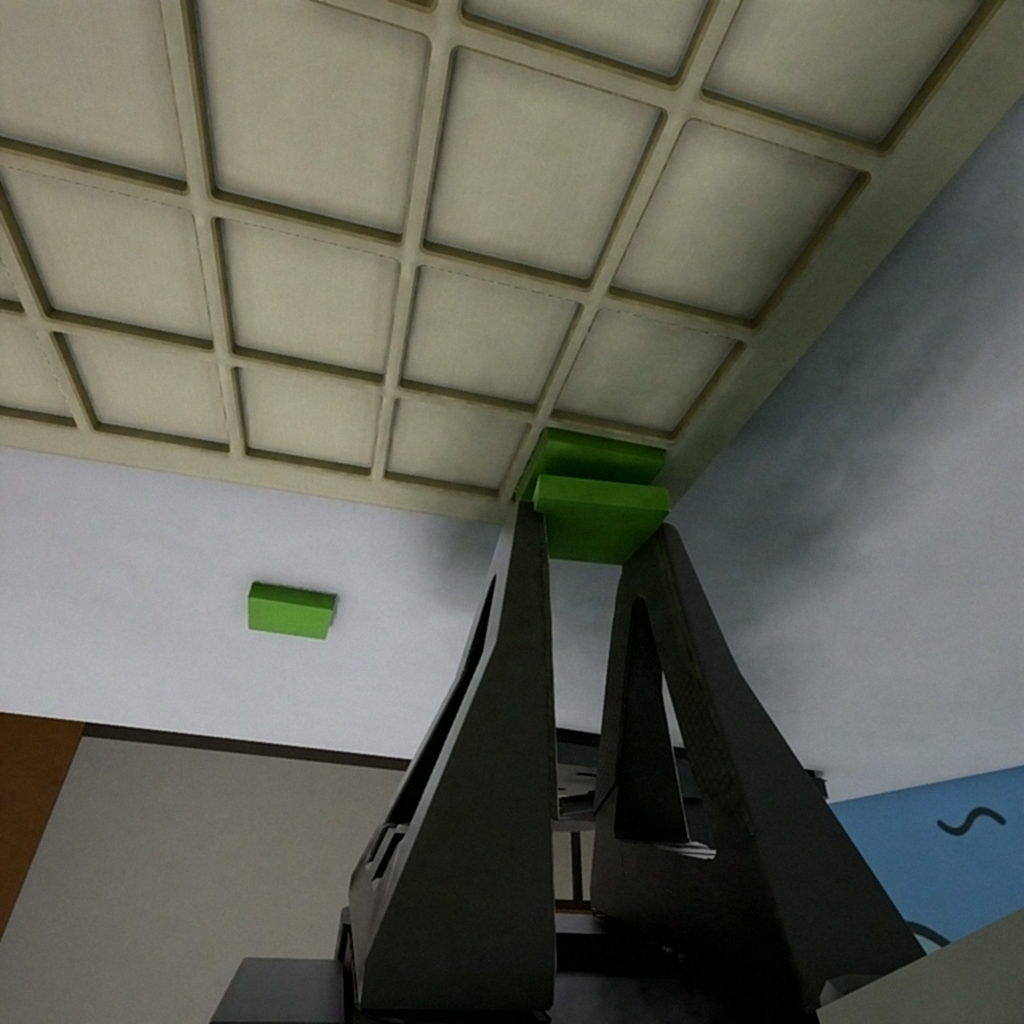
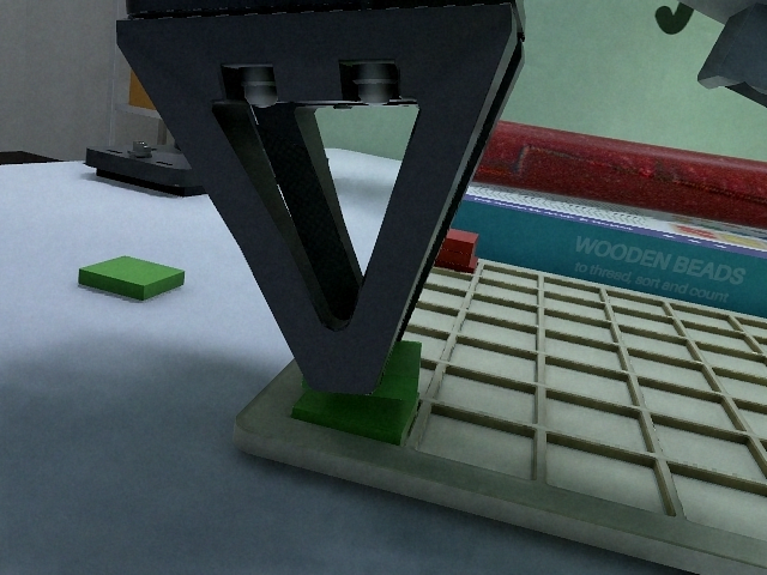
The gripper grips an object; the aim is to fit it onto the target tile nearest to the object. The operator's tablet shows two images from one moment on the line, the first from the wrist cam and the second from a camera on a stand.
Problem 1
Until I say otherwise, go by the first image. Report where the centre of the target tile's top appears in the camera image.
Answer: (586, 488)
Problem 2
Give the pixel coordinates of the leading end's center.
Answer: (589, 512)
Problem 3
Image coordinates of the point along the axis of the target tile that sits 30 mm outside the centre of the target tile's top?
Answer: (595, 617)
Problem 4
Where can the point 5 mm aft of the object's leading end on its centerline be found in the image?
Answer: (589, 534)
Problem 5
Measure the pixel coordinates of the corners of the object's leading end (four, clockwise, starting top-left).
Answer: (539, 473), (668, 487), (630, 545), (521, 534)
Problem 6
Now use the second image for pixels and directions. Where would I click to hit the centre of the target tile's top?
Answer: (360, 399)
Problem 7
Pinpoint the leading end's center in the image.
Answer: (364, 374)
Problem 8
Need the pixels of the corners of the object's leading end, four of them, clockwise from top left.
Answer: (319, 351), (420, 362), (416, 401), (301, 388)
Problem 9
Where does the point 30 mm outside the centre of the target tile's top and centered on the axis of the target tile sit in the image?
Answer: (380, 277)
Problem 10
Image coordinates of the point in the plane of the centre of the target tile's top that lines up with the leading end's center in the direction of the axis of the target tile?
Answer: (360, 399)
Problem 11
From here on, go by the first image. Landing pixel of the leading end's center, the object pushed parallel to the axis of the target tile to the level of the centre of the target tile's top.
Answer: (587, 488)
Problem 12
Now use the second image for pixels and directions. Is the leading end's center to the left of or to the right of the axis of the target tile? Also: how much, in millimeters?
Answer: right, 0.1 mm
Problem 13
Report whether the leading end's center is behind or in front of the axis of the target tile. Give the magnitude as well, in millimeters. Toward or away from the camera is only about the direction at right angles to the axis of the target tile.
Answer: in front, 0.2 mm
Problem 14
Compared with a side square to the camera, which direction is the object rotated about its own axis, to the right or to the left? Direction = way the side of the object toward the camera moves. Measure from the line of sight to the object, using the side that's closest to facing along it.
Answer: left
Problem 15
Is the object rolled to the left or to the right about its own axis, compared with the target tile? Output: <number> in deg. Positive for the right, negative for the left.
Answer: 8
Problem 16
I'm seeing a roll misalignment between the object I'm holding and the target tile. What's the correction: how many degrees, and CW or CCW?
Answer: 8° CW
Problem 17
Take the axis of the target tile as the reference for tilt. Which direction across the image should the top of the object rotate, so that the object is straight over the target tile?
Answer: Right
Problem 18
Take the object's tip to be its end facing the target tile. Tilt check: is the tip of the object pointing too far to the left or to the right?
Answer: right
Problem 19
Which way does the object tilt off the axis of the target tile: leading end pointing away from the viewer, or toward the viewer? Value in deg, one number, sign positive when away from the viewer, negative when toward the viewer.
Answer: -1
